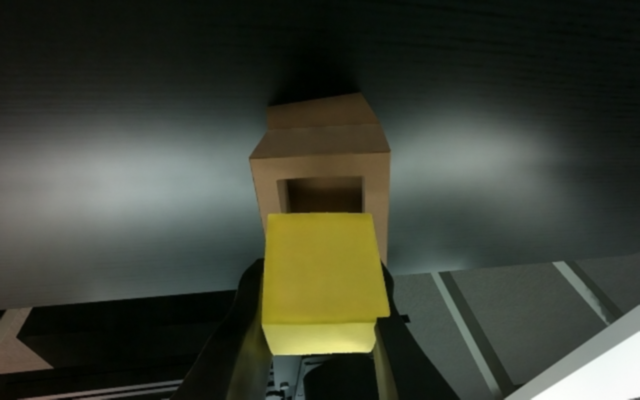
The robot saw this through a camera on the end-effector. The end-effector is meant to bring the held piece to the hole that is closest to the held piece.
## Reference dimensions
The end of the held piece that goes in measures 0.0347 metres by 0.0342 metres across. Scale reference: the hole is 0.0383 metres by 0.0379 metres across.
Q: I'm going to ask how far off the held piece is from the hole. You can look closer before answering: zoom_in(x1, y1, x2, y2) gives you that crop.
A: zoom_in(110, 40, 470, 400)
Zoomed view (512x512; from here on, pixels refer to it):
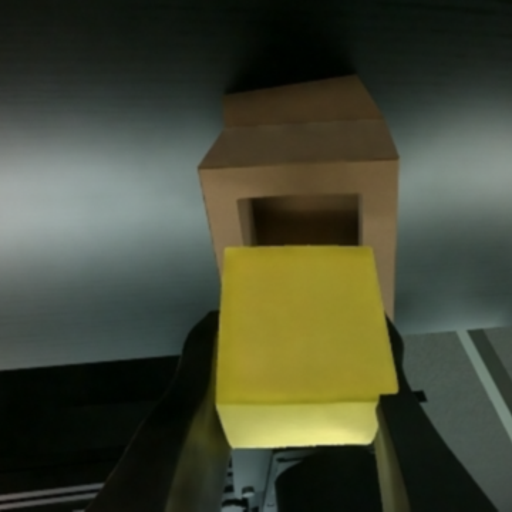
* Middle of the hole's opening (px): (302, 248)
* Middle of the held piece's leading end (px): (297, 283)
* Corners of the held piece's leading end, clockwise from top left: (223, 244), (373, 244), (354, 313), (235, 314)
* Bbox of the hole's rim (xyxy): [235, 191, 363, 296]
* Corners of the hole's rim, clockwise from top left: (235, 197), (362, 191), (363, 293), (251, 296)
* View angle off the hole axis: 32.4°
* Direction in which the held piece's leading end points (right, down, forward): [-0.02, -0.78, 0.62]
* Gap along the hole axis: 28 mm
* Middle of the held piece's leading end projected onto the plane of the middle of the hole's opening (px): (302, 229)
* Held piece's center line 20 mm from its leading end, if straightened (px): (291, 338)

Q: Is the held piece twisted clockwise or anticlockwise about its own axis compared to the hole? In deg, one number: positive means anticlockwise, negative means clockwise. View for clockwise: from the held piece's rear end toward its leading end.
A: -6.4

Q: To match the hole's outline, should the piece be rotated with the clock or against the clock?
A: against

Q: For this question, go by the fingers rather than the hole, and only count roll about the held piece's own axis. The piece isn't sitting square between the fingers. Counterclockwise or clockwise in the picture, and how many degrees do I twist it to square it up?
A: Counterclockwise, 5.1°

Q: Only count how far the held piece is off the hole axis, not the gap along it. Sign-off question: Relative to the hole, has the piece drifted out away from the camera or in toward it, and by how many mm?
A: In toward the camera, 7 mm

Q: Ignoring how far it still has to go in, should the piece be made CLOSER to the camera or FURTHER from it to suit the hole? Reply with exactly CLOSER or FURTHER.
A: FURTHER

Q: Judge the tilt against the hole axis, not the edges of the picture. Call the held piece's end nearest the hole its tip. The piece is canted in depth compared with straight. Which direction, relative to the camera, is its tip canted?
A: Toward the camera
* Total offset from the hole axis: 7 mm
